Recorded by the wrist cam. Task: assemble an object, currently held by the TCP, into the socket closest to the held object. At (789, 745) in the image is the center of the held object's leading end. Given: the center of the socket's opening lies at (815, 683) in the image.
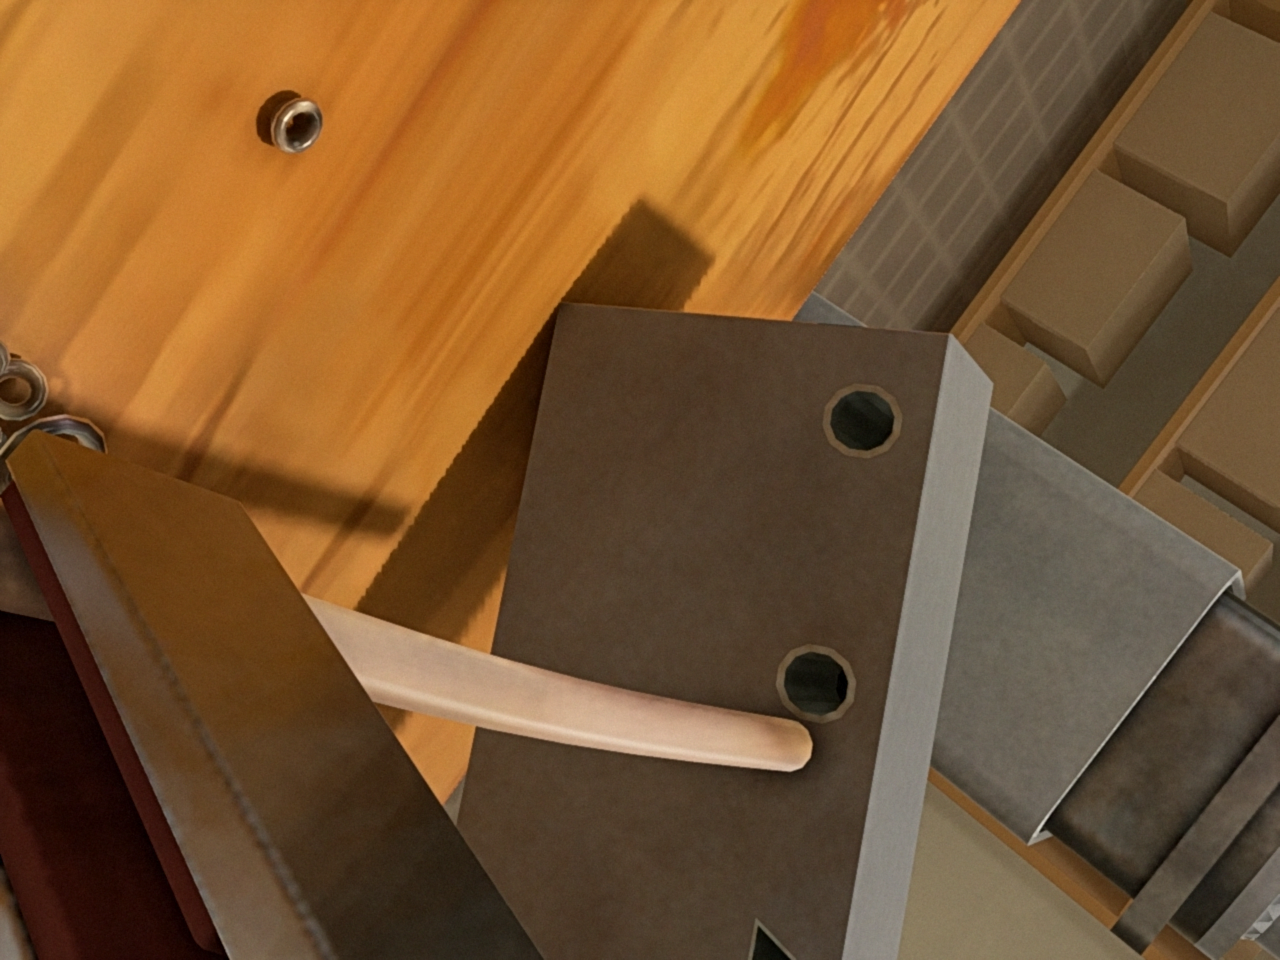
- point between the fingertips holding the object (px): (71, 562)
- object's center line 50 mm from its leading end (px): (644, 726)
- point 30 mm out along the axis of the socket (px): (756, 677)
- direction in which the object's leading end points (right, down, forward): [0.50, 0.22, 0.84]
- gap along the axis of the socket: 4 mm
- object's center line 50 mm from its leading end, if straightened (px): (672, 749)
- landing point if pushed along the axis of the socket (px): (796, 745)

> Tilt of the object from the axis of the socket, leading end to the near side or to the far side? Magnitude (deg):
near side, 5.2 degrees

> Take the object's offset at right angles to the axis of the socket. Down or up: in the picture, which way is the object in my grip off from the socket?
down

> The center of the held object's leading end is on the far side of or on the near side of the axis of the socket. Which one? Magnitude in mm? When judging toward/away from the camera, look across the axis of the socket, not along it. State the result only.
far side, 3 mm

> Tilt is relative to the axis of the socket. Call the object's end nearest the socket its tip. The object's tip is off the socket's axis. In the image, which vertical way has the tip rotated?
Down

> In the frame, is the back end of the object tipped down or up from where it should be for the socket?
up
